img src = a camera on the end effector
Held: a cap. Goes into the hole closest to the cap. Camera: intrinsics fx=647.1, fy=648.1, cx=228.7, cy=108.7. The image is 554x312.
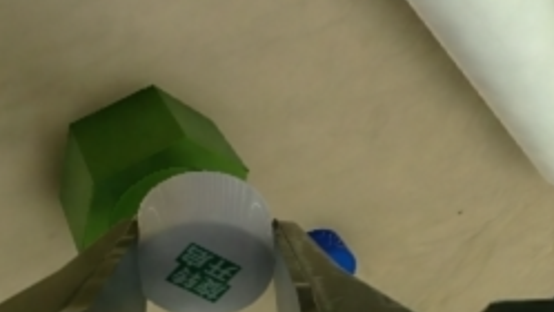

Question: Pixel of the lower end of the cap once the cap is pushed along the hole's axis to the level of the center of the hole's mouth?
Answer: (172, 167)

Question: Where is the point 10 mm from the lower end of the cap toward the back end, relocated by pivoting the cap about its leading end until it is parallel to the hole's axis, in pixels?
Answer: (221, 253)

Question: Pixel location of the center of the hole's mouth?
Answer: (167, 215)

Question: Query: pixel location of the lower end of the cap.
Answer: (204, 222)

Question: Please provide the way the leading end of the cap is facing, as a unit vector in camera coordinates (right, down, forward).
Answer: [-0.02, -0.55, 0.84]

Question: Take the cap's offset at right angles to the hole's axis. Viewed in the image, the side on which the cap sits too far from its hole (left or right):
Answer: Right

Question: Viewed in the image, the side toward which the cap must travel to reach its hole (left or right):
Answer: Left

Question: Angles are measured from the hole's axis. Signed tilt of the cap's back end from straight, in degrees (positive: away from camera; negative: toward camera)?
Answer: -9°

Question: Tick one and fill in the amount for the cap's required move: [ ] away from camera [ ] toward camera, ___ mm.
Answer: Away from camera, 14.3 mm

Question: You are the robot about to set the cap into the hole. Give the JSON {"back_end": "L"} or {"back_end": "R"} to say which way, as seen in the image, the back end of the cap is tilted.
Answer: {"back_end": "L"}

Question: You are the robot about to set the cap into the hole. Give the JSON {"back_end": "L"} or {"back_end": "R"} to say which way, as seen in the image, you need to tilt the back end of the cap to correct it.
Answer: {"back_end": "R"}

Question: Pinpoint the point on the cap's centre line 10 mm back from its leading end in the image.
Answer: (203, 255)

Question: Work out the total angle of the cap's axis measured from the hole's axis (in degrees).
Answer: 23
